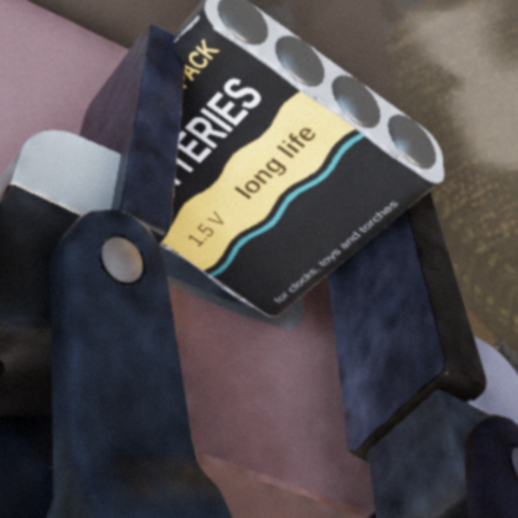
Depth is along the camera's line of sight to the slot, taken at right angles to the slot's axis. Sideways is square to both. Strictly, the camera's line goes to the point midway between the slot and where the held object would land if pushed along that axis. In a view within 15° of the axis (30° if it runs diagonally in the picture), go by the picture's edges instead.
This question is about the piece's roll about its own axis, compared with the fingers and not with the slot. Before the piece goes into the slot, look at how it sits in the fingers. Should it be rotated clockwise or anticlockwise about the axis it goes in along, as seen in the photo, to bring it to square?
It should be rotated anticlockwise.

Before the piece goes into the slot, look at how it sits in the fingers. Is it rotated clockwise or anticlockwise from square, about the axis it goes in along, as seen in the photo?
It's rotated clockwise from square.

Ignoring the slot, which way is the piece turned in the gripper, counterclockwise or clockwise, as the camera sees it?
It's turned clockwise in the gripper.

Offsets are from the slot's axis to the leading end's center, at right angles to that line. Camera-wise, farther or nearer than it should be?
Farther

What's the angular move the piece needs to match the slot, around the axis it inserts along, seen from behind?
12 degrees counterclockwise

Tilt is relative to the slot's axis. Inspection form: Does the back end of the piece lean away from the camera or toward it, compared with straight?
The back end leans 2° away from the camera.
